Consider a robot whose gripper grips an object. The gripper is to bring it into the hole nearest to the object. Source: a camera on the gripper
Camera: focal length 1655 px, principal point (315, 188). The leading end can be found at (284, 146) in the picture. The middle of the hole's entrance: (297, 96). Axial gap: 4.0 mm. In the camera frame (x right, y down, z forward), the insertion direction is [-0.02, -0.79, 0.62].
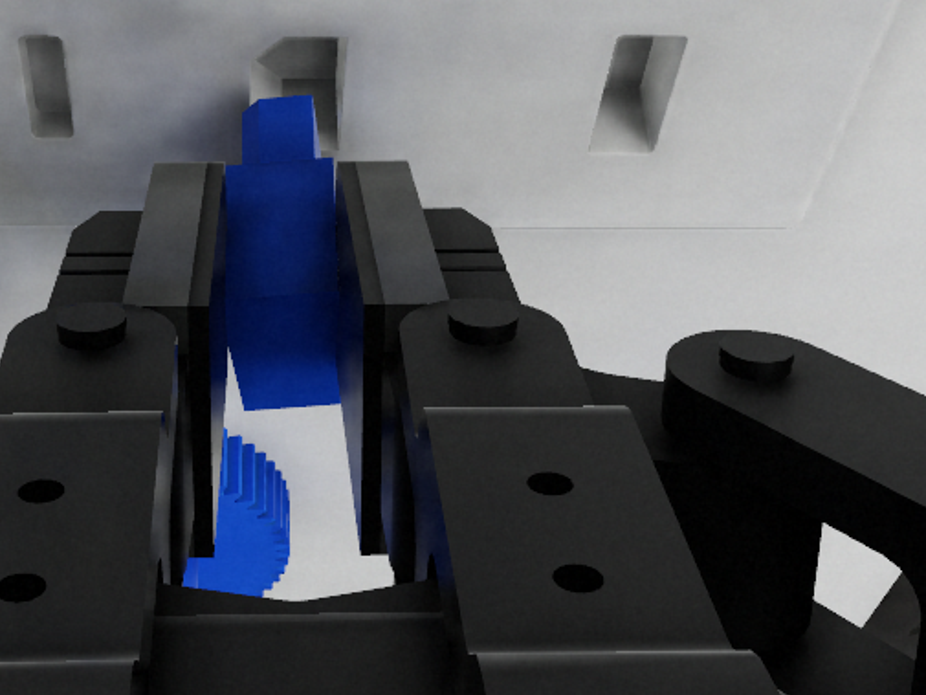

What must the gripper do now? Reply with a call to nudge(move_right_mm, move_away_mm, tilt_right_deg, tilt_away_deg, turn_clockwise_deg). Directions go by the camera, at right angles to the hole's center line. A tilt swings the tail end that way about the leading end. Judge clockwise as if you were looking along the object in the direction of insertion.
nudge(1.5, -3.7, -1, 0, 0)
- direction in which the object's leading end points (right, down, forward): [-0.03, -0.79, 0.61]
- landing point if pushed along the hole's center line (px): (283, 119)
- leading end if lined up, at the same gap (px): (297, 124)
